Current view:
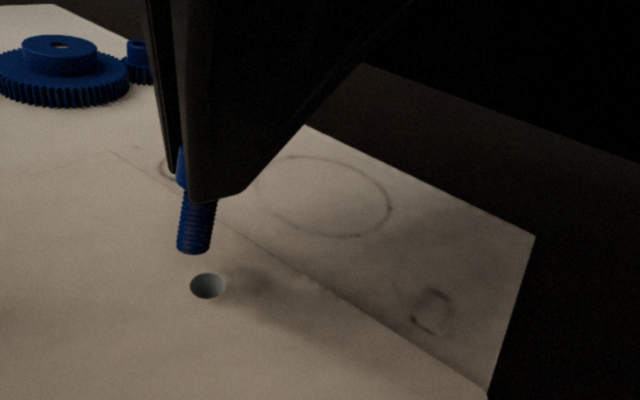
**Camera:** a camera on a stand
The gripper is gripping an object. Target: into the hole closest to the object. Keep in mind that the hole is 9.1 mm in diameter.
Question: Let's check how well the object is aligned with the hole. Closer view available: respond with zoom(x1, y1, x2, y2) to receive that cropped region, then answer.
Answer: zoom(110, 190, 270, 350)
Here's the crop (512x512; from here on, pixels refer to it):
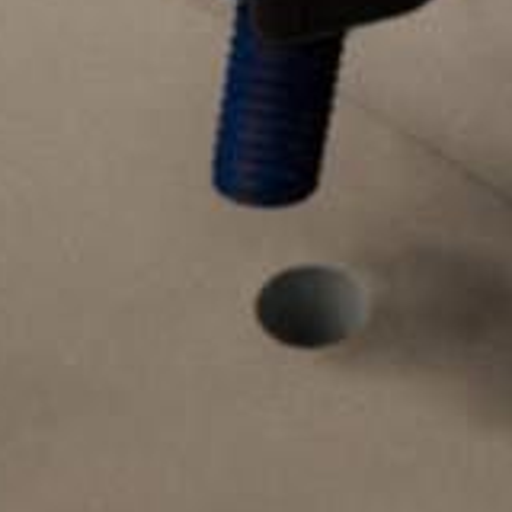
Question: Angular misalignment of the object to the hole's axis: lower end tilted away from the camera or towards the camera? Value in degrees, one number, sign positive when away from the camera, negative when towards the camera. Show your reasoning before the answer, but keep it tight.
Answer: Lower end at (264, 180)
10 mm back along its center line: (283, 66)
If it were straight, that would be at (268, 80)
The difference has a component of 17.5 px away from the camera
At about 8.39 px/mm, that's 17.5 / 8.39 = 2.1 mm
Its top leans asin(2.1 / 10) = 12° that way, so its lower end points towards the camera
=> -12
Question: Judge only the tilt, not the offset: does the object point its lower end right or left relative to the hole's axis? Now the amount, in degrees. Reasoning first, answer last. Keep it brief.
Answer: Lower end at (264, 180)
10 mm back along its center line: (283, 66)
If it were straight, that would be at (268, 80)
The difference has a component of 14.5 px right
At about 14.05 px/mm, that's 14.5 / 14.05 = 1.0 mm
Its top leans asin(1.0 / 10) = 6° that way, so its lower end points left
=> 6° left
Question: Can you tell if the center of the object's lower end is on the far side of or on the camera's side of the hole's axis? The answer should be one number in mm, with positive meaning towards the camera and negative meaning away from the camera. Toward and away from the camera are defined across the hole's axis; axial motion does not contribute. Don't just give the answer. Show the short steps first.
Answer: Lower end at (264, 180), hole at (313, 304)
Gap along the axis ≈ 15.2 mm
Pushed straight in, it lands at (260, 313)
Its miss has a component of 8.8 px towards the camera
Scale that way ≈ 8.96 px/mm
Offset = 8.8 / 8.96 = 1.0 mm
=> 1.0
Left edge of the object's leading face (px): (209, 175)
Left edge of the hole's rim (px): (256, 304)
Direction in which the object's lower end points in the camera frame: [-0.26, 0.90, 0.36]
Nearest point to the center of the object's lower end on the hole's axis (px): (322, 173)
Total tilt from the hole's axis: 13°
